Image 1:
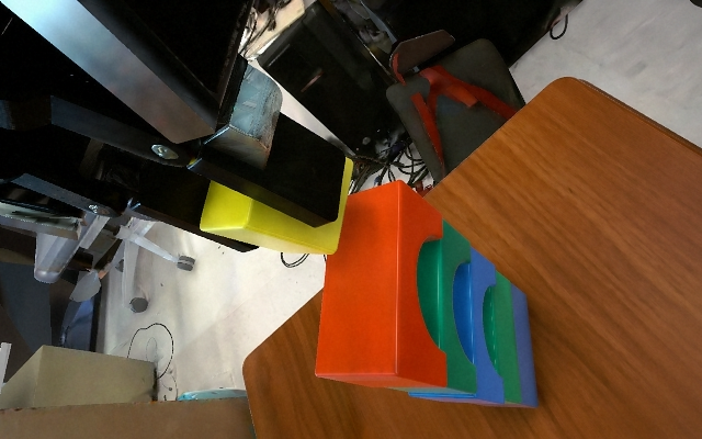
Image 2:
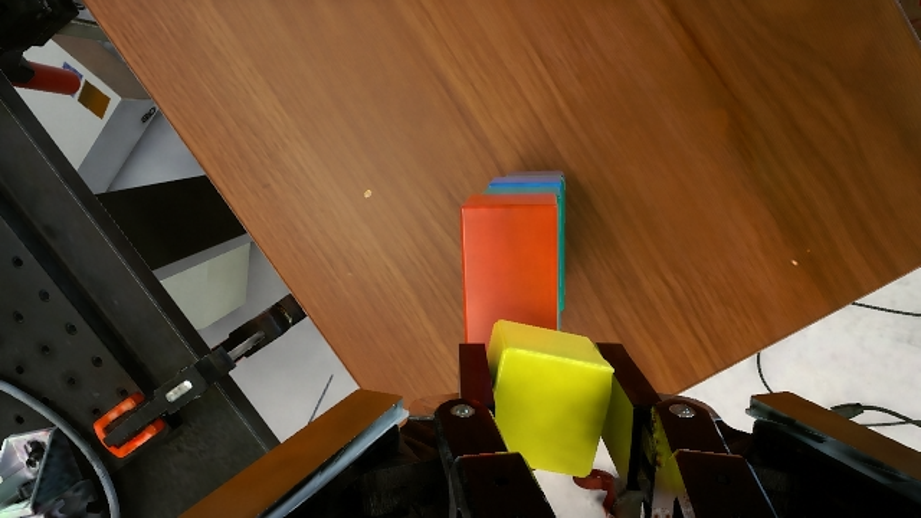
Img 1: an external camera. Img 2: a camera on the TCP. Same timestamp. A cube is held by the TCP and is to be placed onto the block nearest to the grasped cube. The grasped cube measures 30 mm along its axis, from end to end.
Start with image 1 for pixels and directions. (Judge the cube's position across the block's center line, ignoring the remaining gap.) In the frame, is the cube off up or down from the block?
up

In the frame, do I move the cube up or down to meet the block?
down

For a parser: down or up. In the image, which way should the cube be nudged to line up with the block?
down

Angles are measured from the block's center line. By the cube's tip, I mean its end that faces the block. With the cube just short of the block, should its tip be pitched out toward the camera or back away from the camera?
Back away from the camera

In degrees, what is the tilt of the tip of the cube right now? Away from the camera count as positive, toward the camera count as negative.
-5°

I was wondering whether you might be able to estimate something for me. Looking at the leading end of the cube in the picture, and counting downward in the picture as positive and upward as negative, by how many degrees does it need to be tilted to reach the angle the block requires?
+9°

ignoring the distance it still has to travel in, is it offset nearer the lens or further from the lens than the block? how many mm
further from the lens, 15.2 mm

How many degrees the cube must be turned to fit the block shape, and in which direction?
15° counterclockwise
